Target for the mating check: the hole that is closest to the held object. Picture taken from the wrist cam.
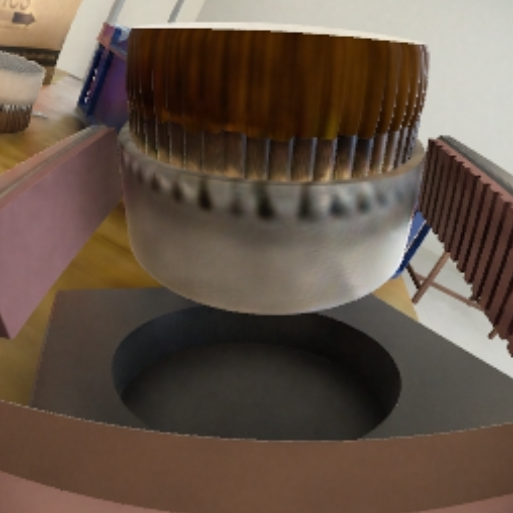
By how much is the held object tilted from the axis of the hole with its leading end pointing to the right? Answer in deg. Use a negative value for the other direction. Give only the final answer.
1
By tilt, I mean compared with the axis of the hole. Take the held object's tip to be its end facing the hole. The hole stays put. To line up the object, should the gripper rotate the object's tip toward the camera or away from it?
Rotate the tip 18° toward the camera.
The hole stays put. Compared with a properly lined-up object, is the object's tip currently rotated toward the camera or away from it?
The tip is rotated 18° away from the camera.
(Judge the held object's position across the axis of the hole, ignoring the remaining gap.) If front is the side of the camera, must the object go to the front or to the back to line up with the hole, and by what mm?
To the front, 14 mm.
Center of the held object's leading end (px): x=267, y=223
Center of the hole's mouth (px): x=257, y=359
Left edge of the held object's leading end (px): x=136, y=215
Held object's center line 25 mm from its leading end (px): x=272, y=143
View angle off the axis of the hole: 59°
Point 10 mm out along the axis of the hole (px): x=259, y=329
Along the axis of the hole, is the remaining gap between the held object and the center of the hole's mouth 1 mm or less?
No
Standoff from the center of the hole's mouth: 38 mm
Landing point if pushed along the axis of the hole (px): x=259, y=337
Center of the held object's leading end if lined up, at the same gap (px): x=266, y=233
